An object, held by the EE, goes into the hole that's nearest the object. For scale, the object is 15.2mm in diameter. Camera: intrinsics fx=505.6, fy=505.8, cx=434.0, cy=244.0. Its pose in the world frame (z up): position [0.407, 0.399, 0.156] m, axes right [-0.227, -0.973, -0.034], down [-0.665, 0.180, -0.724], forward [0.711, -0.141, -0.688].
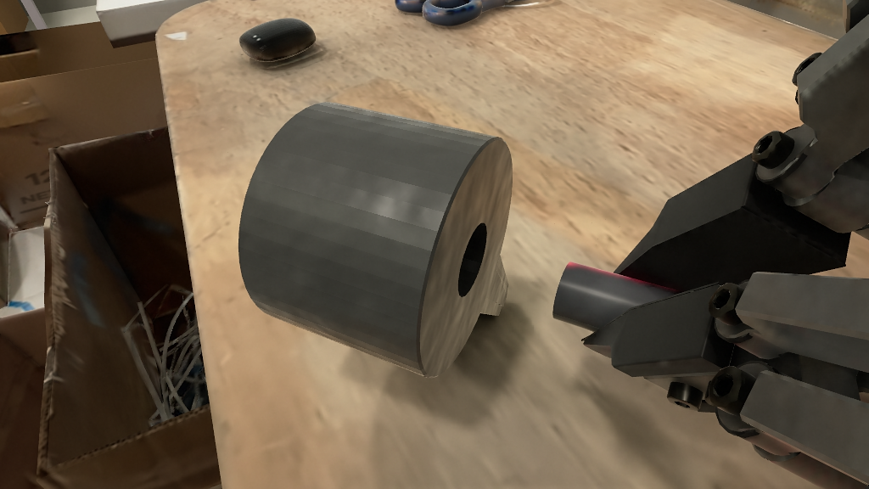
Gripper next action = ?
Swing the object's tail end 6 degrees away from the camera, pivoting on its leading end. Move the object 4 mm towards the camera. Then guide it straight in.
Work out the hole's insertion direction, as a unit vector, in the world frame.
[0.62, 0.79, 0.00]
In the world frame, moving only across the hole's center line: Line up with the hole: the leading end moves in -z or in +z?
+z
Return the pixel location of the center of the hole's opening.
(473, 260)
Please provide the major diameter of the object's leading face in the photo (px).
59 px
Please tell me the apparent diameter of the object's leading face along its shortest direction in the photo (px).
11 px
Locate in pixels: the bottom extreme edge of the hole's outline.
(461, 297)
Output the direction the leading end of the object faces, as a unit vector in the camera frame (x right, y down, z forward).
[-0.87, -0.25, 0.42]
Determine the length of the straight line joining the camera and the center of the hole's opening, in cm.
13.5 cm
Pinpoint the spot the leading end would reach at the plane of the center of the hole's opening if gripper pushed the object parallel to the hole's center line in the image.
(475, 263)
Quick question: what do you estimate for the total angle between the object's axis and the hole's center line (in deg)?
6 degrees
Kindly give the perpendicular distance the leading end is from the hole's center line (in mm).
4 mm
